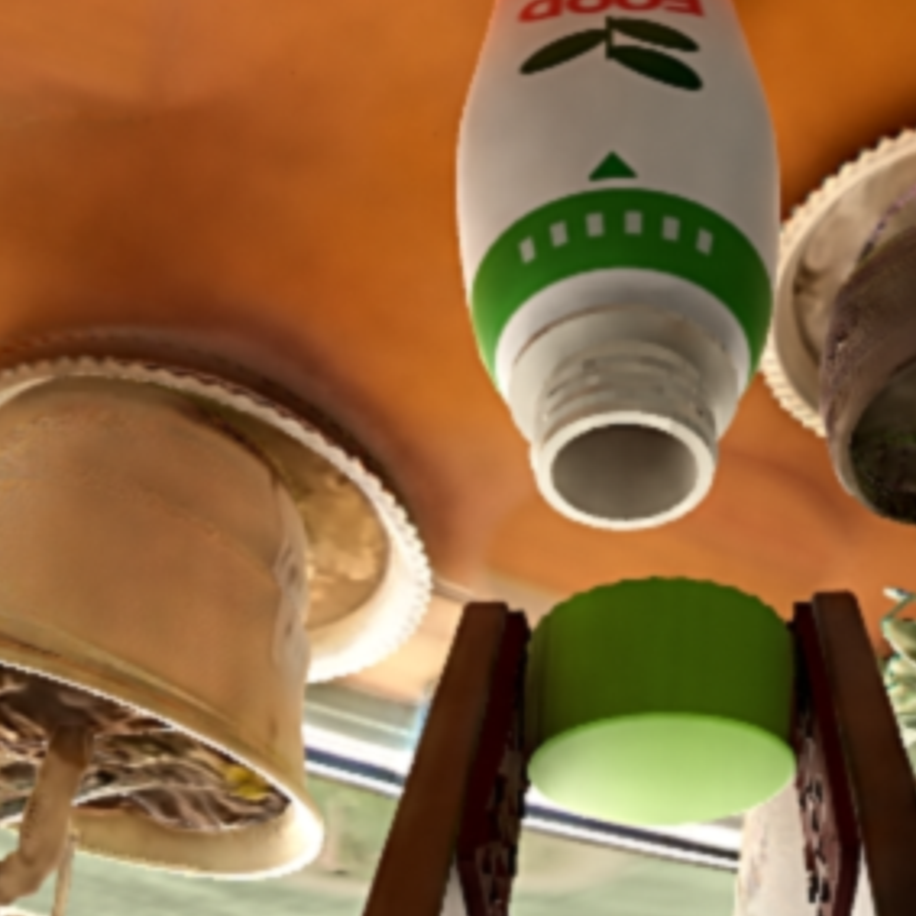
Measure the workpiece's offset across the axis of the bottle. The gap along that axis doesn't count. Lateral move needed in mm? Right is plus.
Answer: -3.9 mm
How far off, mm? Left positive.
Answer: -3.9 mm
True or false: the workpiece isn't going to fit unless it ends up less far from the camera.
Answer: False
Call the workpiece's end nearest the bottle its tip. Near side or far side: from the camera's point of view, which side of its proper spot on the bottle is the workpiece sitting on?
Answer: Near side
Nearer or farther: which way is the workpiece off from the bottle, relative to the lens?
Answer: Nearer
